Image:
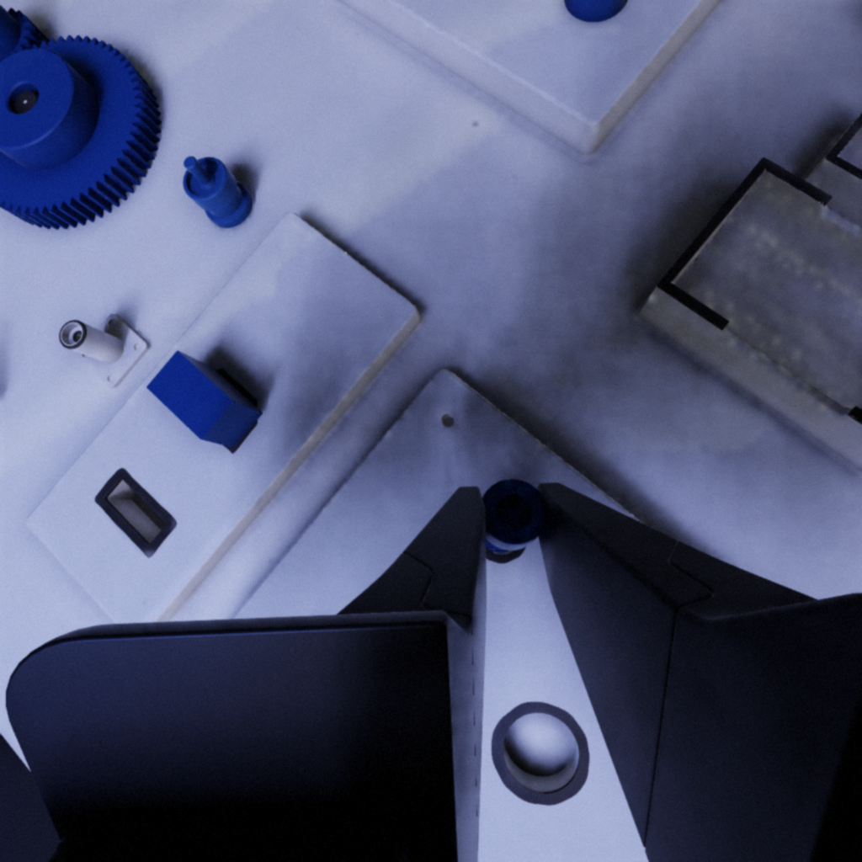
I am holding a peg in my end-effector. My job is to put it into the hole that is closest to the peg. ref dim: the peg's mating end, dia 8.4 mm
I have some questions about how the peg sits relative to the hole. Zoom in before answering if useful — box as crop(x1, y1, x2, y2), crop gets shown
crop(440, 470, 540, 570)
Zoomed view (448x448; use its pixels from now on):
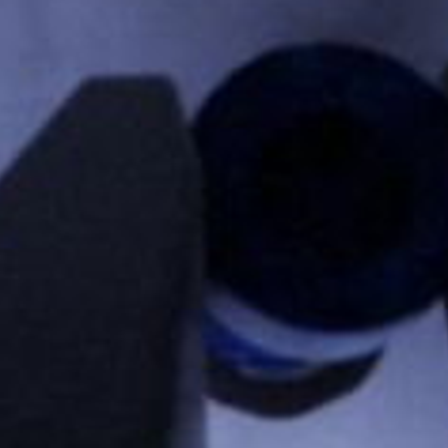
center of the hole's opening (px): (276, 298)
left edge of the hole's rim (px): (194, 298)
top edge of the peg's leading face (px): (265, 220)
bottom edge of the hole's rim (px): (277, 381)
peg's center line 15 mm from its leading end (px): (294, 249)
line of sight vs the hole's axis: 3 degrees
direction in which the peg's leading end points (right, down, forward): [0.04, 0.34, 0.94]
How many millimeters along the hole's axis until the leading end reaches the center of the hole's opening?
Hard to tell when looking along the axis: probably 0 to 13 mm. A side view would settle it.
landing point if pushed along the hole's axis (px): (268, 295)
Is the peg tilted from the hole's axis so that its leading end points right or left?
left
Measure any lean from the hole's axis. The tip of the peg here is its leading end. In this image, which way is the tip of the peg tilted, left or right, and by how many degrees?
Left, 6 degrees
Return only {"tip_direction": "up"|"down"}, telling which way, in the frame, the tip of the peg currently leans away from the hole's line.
{"tip_direction": "down"}
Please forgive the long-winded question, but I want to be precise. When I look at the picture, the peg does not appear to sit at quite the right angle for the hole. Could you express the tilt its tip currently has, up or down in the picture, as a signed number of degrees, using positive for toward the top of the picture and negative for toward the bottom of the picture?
-11°
